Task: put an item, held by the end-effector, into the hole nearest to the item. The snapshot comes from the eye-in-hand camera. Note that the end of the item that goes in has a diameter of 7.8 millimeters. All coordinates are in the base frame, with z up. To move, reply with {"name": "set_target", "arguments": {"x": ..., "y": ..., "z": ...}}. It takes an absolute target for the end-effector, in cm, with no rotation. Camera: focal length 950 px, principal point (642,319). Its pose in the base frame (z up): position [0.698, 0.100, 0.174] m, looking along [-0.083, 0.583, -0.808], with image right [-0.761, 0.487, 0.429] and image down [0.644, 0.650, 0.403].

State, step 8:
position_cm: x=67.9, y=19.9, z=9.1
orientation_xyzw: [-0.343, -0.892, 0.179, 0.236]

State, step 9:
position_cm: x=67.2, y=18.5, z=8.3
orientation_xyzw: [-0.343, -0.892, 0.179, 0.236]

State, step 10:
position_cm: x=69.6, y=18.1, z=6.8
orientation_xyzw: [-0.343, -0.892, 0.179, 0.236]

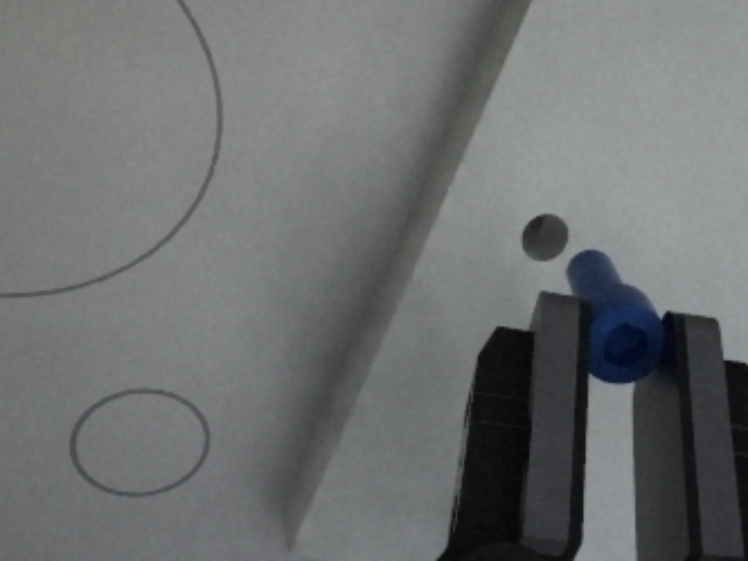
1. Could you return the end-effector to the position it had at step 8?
{"name": "set_target", "arguments": {"x": 67.9, "y": 19.9, "z": 9.1}}
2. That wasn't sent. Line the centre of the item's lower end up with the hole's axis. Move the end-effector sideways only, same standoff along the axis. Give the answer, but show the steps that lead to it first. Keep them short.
Now at x=69.6, y=18.1, z=6.8
Move by x=0.1, y=0.3, z=0.0
x: 69.6 + 0.1 = 69.7
y: 18.1 + 0.3 = 18.4
z: 6.8 + 0.0 = 6.8
Final answer: {"name": "set_target", "arguments": {"x": 69.7, "y": 18.4, "z": 6.8}}
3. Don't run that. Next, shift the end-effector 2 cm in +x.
{"name": "set_target", "arguments": {"x": 71.6, "y": 18.1, "z": 6.8}}
